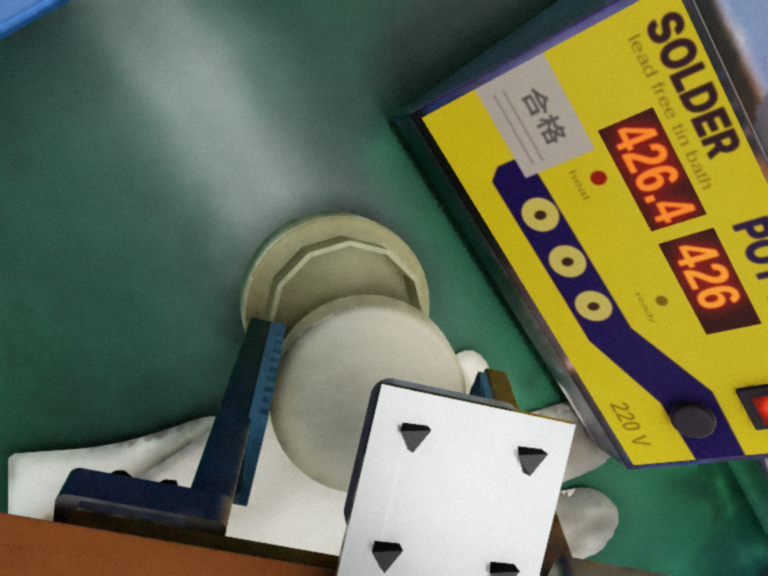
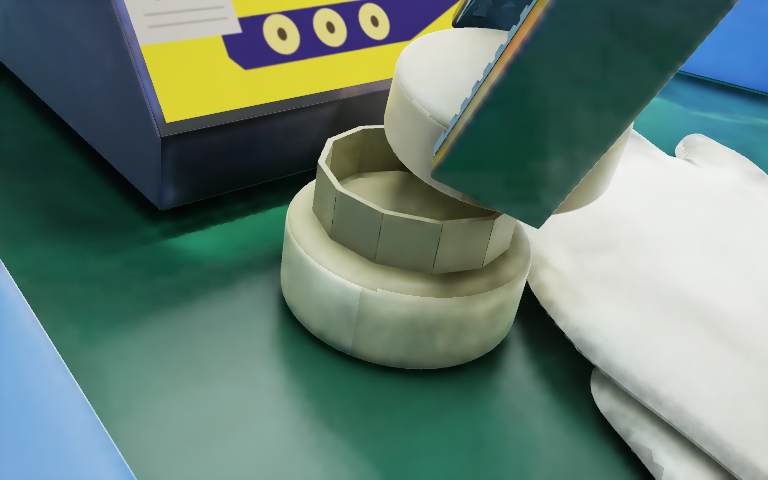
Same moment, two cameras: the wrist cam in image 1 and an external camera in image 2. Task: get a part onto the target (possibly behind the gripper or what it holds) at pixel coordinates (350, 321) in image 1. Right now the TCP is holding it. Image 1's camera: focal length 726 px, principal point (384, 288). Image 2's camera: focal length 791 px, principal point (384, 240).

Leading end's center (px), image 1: (364, 384)
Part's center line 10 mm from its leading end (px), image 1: (367, 396)
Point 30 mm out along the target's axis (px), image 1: (374, 349)
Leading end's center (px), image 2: (497, 143)
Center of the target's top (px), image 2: (421, 168)
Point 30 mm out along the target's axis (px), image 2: (447, 37)
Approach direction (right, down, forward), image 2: [-0.15, 0.83, 0.53]
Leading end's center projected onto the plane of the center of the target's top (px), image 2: (491, 167)
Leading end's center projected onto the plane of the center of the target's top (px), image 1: (360, 378)

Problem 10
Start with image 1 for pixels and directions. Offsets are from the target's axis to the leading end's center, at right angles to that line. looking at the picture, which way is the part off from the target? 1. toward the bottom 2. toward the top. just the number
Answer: 1

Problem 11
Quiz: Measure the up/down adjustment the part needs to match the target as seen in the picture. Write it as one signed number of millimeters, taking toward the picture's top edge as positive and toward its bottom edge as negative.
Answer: +17.0 mm

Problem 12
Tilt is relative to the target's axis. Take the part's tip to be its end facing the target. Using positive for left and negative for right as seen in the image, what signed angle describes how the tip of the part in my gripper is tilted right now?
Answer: -8.3°

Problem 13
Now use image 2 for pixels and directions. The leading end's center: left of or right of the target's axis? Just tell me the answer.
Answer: Right

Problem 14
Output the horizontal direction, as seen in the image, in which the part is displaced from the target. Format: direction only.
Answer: right
